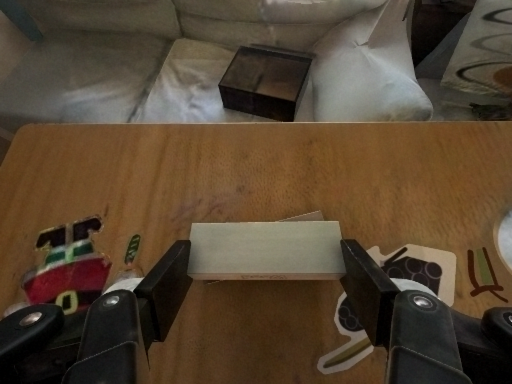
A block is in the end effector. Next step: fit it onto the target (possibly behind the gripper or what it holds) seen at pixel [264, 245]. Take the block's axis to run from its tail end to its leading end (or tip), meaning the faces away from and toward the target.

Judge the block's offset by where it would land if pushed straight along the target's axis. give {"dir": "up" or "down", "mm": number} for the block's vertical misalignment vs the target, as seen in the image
{"dir": "down", "mm": 5.3}

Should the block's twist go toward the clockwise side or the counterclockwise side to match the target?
counterclockwise

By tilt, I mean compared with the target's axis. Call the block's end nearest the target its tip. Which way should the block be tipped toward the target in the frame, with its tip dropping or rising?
rising

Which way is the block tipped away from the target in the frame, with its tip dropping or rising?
dropping
